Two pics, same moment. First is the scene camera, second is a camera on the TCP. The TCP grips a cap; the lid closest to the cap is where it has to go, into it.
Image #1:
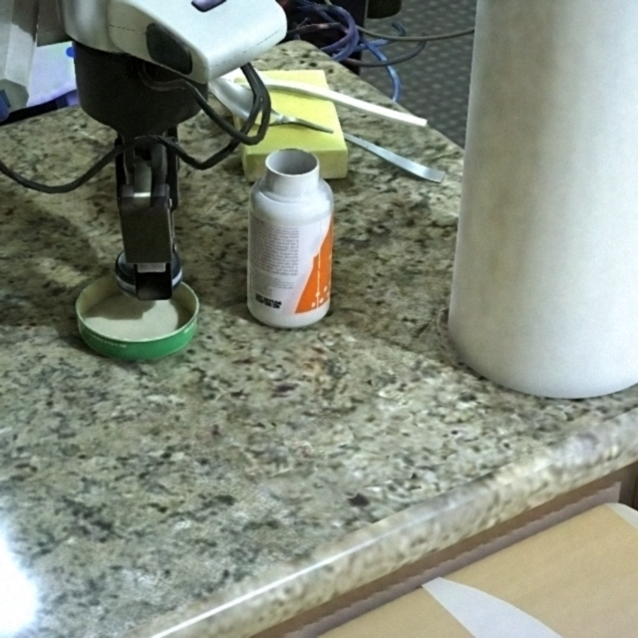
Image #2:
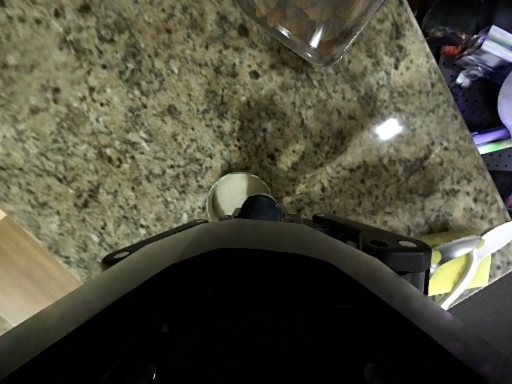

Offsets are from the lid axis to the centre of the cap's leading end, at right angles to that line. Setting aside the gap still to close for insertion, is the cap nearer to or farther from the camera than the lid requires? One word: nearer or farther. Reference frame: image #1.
farther
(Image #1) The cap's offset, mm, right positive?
7.2 mm
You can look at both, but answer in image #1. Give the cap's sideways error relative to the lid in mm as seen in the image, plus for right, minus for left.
+7.2 mm
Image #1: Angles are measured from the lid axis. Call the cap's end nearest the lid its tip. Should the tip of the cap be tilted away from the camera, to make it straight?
No
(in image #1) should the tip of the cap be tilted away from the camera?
no
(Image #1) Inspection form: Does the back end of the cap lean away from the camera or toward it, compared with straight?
The back end leans 4° toward the camera.
